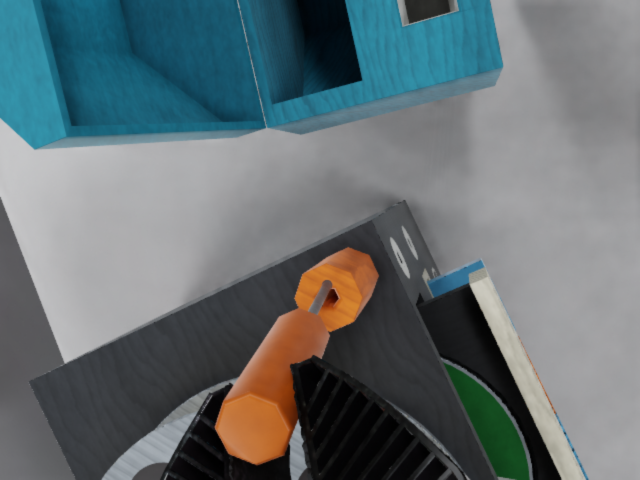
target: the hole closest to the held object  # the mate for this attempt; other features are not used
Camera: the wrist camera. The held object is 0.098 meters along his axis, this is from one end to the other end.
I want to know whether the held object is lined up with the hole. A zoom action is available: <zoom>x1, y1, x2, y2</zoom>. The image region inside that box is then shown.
<zoom>280, 240, 380, 340</zoom>
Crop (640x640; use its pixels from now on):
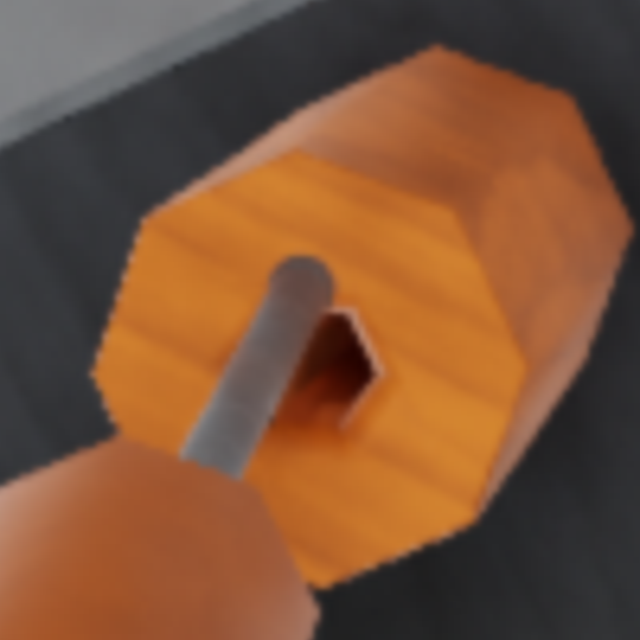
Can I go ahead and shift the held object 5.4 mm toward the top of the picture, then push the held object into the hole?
No. That move goes the wrong way. Tilt the held object's rear end 3.5° to the left and 5.5° toward the top of the picture, pivoting on its leading end. Move the held object 5.4 mm toward the bottom of the picture. Then guide it straight in.
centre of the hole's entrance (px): (306, 370)
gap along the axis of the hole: 2.7 mm
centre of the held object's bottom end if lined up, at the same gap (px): (296, 381)
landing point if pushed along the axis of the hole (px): (317, 270)
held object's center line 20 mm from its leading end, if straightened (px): (221, 355)
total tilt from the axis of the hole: 6.6°
